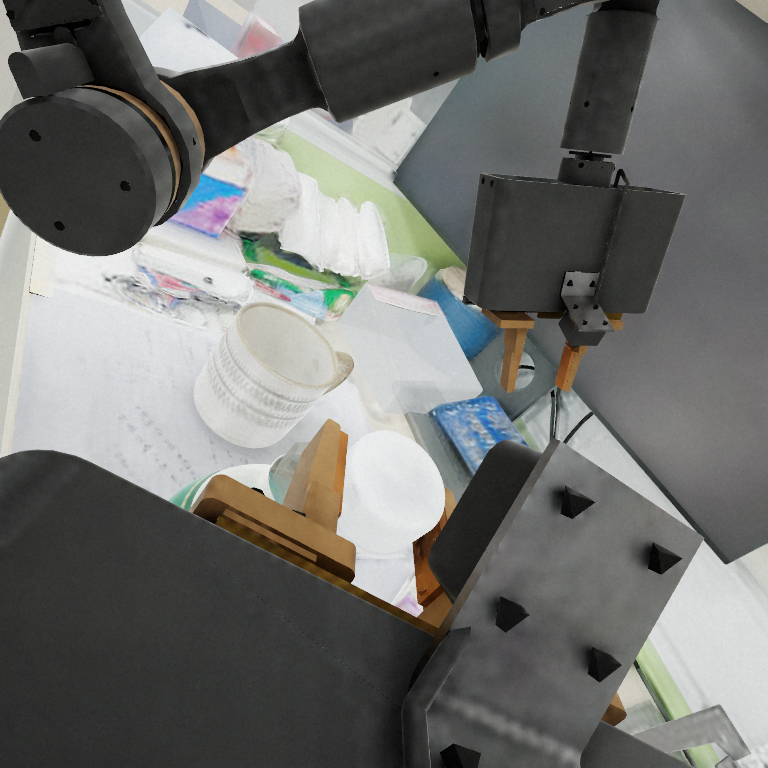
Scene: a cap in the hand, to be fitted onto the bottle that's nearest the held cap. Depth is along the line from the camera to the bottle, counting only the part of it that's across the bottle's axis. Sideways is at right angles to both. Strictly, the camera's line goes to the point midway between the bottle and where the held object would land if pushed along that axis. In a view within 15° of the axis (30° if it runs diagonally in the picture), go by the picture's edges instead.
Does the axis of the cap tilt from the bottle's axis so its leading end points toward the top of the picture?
Yes

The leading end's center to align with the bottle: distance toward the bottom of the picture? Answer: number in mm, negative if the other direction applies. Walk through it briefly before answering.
Leading end at [369, 503], bottle at [323, 474]
Gap along the axis ≈ 8.6 mm
Pushed straight on, it lands at [351, 519]
Its miss has a component of 51.8 px toward the bottom of the picture
Scale that way ≈ 3.5 px/mm
Offset = 51.8 / 3.5 = 14.8 mm
=> -14.8

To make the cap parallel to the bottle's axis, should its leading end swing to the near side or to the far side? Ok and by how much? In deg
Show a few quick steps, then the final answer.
If it were straight, the cap would be seen about 51° from end-on
It's seen about 40° from end-on
Its back end leans 51 - 40 = 11° to the near side, so its leading end points to the far side
=> Near side, 11 degrees

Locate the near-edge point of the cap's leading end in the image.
[336, 536]

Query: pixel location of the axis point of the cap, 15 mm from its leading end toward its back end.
[399, 480]

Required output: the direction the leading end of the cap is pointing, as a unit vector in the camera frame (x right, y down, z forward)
[-0.54, 0.53, 0.65]

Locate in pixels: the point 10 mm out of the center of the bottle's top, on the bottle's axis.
[342, 455]

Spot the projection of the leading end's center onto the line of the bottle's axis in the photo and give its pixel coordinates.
[339, 457]
